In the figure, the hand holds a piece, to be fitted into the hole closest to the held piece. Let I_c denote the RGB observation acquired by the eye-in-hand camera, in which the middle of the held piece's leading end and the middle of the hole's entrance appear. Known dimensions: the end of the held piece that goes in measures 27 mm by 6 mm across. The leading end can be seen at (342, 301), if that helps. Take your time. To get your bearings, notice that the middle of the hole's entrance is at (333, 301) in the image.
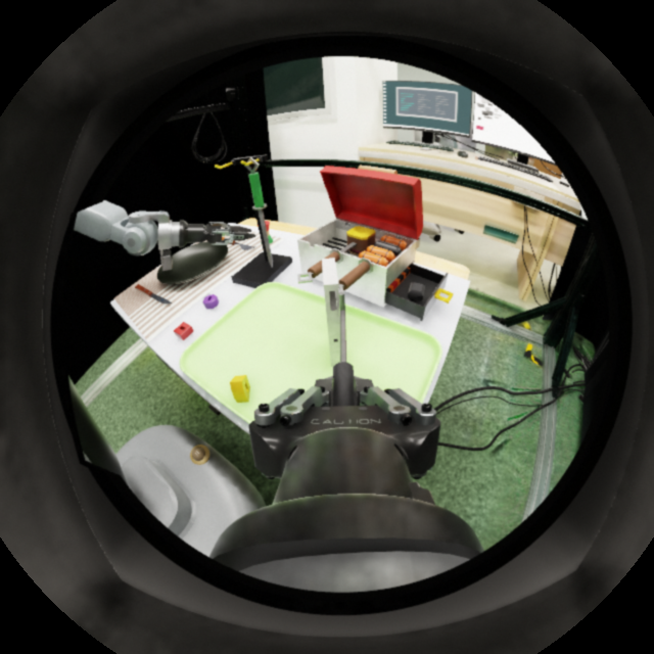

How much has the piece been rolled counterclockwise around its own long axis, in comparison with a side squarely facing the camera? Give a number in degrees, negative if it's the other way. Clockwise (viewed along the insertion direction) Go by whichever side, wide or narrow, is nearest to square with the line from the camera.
+2.8
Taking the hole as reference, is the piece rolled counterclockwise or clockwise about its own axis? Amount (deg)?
Counterclockwise, 1.6°
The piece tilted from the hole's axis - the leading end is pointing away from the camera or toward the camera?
Away
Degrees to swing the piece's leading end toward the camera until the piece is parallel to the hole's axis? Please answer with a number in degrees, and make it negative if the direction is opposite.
+5.1
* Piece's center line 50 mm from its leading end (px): (342, 330)
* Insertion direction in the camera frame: [-0.05, -0.70, 0.71]
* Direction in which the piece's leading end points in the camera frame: [0.04, -0.64, 0.77]
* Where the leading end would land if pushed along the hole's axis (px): (342, 300)
